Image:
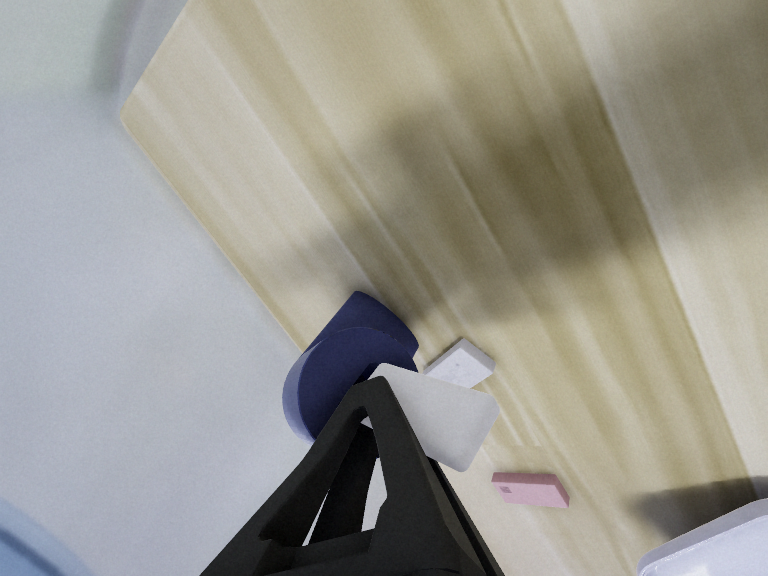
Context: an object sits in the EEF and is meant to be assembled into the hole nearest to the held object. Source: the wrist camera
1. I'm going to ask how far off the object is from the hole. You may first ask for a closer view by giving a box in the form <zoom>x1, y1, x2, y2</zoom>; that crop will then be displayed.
<zoom>250, 240, 500, 490</zoom>
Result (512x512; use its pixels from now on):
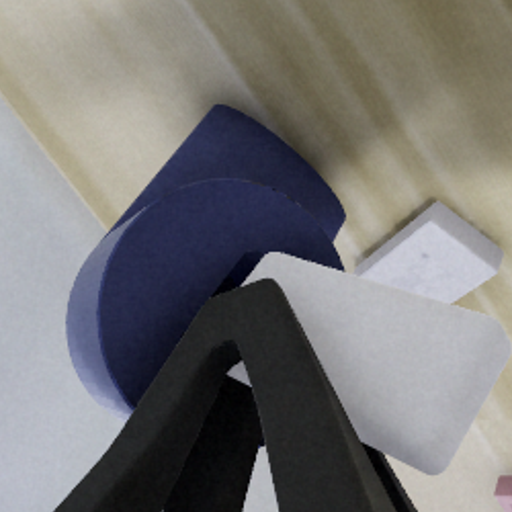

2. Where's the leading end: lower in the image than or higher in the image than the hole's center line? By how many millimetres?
0 mm

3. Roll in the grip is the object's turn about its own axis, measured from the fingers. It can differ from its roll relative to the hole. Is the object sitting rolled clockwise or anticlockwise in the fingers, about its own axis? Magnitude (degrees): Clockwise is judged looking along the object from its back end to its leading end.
Clockwise, 1°

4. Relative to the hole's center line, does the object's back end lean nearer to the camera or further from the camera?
Further

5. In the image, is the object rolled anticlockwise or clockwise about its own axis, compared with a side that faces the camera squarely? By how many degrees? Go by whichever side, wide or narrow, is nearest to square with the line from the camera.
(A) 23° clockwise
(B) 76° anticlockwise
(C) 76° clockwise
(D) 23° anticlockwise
A

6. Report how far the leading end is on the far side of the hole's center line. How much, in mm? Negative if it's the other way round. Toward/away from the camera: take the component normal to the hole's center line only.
0

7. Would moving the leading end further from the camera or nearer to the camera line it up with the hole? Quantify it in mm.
0 mm

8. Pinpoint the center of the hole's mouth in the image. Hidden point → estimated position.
(232, 309)

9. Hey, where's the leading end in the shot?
(240, 306)

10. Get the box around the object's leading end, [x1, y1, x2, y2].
[190, 245, 286, 369]

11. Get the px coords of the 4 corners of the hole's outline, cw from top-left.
(251, 243), (287, 275), (211, 379), (172, 345)

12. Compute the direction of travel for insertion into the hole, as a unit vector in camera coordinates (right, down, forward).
[-0.35, 0.27, 0.90]

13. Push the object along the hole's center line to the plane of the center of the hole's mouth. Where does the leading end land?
(230, 308)
